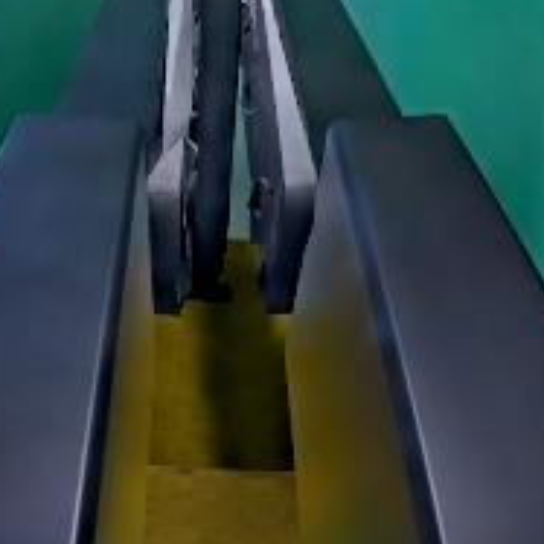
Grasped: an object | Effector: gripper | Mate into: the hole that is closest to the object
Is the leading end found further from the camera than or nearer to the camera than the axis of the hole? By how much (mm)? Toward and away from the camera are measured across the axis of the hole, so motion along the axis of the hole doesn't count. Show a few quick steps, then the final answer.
Leading end at (206, 289), hole at (205, 291)
Gap along the axis ≈ 0.4 mm
Pushed straight in, it lands at (205, 291)
Its miss has a component of 0.7 px nearer to the camera
Scale that way ≈ 4.66 px/mm
Offset = 0.7 / 4.66 = 0.2 mm
Answer: nearer, 0.2 mm

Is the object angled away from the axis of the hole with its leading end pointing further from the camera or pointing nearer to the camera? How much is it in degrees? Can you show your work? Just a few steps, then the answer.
Leading end at (206, 289)
30 mm back along its center line: (215, 82)
If it were straight, that would be at (237, 87)
The difference has a component of 2.4 px further from the camera
At about 3.22 px/mm, that's 2.4 / 3.22 = 0.7 mm
Its rear end leans asin(0.7 / 30) = 1° that way, so its leading end points nearer to the camera
Answer: nearer, 1°

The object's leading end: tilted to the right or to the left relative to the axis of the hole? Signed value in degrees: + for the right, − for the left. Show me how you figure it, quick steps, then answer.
Leading end at (206, 289)
30 mm back along its center line: (215, 82)
If it were straight, that would be at (237, 87)
The difference has a component of 22.7 px to the left
At about 8.81 px/mm, that's 22.7 / 8.81 = 2.6 mm
Its rear end leans asin(2.6 / 30) = 5° that way, so its leading end points to the right
Answer: 5

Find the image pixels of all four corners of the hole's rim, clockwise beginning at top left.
(180, 279), (230, 283), (231, 303), (179, 298)

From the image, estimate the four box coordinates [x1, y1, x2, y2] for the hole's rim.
[179, 279, 231, 303]

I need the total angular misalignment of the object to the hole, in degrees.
5°
